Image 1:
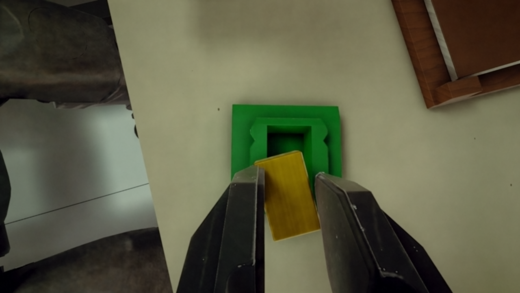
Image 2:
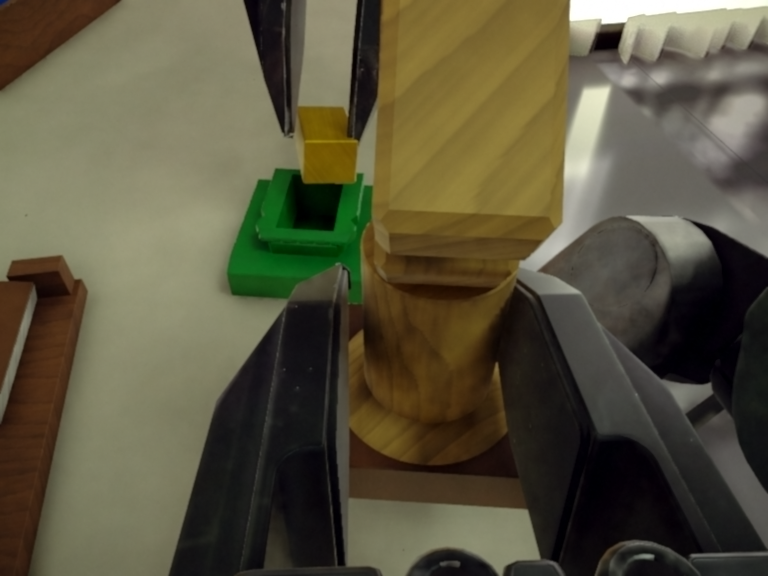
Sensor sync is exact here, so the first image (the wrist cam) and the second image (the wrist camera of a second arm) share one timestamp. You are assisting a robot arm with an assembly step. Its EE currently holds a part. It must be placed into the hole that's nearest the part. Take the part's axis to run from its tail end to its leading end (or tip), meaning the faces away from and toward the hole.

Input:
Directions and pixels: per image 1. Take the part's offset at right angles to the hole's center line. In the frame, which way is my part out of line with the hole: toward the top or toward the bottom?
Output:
bottom
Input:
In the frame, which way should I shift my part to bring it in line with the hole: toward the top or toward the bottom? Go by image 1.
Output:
top
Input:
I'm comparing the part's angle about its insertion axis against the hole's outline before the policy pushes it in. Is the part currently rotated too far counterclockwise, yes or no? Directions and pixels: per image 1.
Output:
Yes.
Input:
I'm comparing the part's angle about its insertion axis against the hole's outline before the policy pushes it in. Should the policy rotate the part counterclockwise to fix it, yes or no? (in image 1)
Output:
No.
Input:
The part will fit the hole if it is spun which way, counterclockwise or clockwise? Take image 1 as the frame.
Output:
clockwise
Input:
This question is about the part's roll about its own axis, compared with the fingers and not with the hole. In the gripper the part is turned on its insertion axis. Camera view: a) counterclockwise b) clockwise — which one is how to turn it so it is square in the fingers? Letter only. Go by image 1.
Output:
b
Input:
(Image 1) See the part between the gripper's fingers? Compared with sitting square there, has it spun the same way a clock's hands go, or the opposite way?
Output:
It has spun the opposite way to a clock's hands, by 16°.
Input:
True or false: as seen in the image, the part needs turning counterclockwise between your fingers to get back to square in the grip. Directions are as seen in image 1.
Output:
False
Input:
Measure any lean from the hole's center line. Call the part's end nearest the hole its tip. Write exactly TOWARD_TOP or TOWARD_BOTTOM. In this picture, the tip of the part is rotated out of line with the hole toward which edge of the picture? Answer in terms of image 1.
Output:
TOWARD_TOP
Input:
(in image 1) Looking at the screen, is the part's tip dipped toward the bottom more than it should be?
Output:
No
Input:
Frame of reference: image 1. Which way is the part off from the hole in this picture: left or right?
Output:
left
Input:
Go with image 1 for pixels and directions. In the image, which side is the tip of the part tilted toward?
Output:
Right
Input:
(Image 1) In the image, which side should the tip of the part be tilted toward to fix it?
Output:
Left
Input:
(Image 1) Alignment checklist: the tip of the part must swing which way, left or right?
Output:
left
